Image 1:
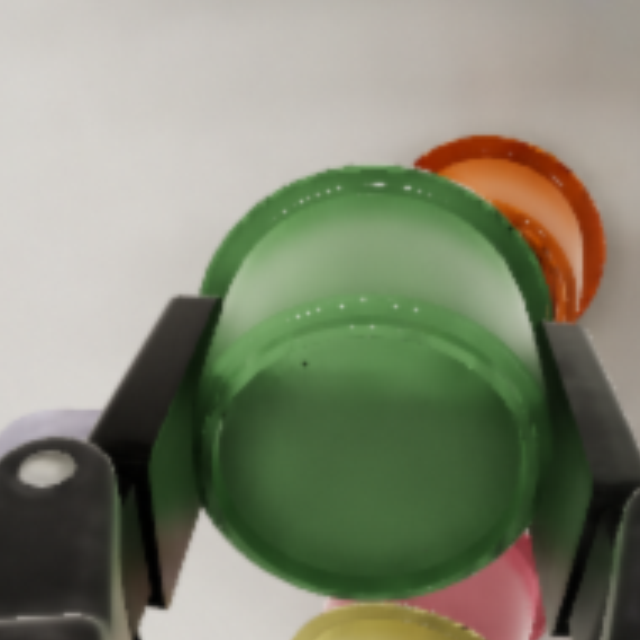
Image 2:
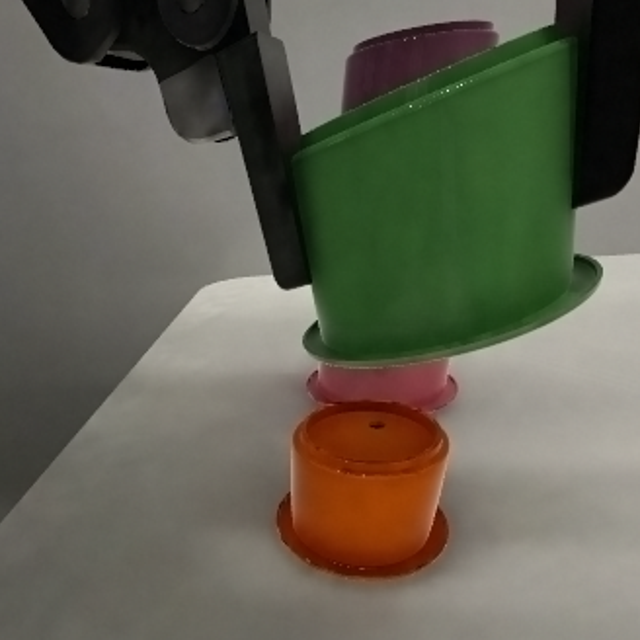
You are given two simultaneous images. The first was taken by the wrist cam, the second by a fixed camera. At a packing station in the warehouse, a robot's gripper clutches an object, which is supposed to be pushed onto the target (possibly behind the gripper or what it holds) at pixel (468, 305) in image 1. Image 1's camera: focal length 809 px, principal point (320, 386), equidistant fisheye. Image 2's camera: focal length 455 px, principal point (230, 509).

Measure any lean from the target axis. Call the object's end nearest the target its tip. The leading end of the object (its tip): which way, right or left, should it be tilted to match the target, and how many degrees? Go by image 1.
Right, 13°
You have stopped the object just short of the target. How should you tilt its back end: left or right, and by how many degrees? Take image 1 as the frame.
Left, 13°
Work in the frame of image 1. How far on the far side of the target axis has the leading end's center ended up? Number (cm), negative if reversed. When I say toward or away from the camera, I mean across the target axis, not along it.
-0.32
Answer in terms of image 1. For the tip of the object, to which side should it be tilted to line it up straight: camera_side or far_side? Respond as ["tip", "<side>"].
["tip", "camera_side"]
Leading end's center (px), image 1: (374, 336)
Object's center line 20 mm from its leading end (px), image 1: (372, 404)
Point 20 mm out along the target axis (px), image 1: (449, 354)
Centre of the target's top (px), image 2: (369, 427)
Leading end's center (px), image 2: (433, 312)
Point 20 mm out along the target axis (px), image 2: (377, 353)
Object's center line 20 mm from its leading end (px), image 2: (424, 204)
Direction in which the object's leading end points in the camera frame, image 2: [0.32, 0.78, 0.54]
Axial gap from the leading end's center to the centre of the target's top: 3.12 cm
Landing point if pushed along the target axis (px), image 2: (410, 443)
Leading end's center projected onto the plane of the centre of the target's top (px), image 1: (418, 263)
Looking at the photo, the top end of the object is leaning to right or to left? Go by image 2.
left
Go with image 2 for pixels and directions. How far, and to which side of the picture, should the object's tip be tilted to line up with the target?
14° to the left
